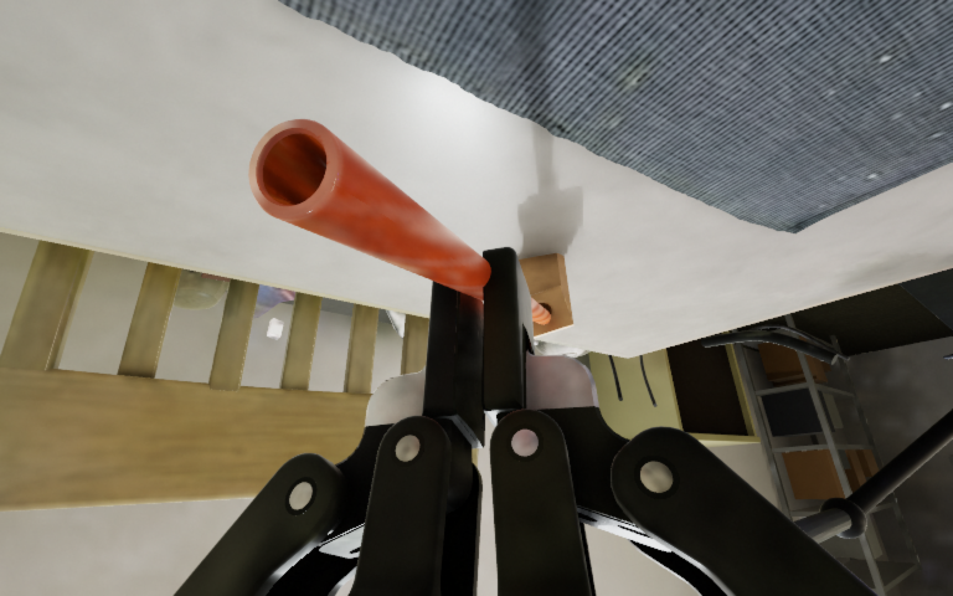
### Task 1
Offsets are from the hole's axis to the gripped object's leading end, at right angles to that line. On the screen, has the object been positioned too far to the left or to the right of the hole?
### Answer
It has been positioned too far to the right.
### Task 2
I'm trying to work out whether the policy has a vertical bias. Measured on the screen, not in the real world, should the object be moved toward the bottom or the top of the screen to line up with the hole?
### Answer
Top
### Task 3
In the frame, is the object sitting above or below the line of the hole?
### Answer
Below
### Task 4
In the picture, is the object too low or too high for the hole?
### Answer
It's too low in the picture.
